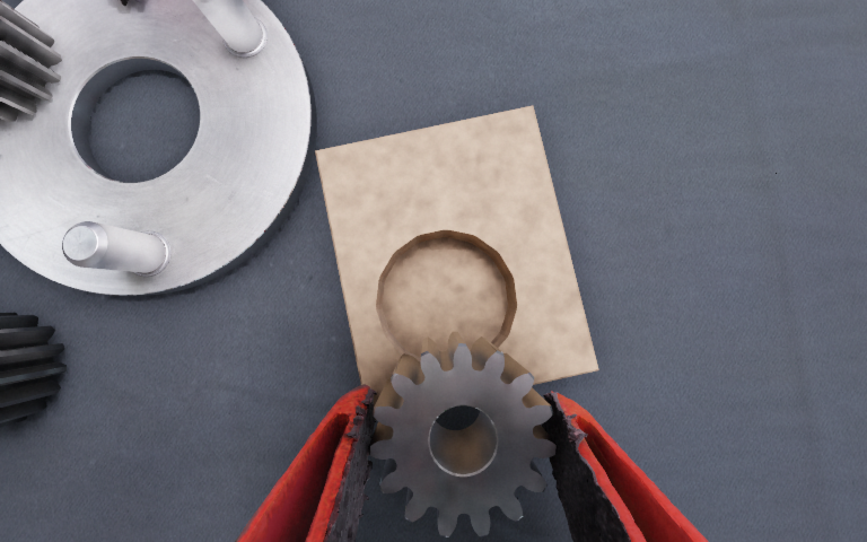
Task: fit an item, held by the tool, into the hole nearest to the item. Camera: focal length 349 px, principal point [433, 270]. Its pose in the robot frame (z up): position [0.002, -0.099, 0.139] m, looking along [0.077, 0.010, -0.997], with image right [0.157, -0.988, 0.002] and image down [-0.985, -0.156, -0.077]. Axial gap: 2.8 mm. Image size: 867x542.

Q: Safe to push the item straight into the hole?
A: No. Shift the item 2.4 mm left and 30.6 mm toward the top of the picture. Then guide it straight in.
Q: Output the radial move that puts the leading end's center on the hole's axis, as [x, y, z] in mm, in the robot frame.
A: [29.9, 7.1, 0.0]
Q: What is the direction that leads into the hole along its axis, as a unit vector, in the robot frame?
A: [0.00, 0.00, -1.00]
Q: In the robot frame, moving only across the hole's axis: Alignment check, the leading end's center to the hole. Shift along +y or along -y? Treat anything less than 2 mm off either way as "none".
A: +y
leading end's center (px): [455, 403]
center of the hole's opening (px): [446, 299]
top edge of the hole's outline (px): [446, 229]
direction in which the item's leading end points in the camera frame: [-0.01, 0.06, 1.00]
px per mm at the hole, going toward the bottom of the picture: 3.2
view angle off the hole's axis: 2°
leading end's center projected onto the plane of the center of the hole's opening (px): [454, 401]
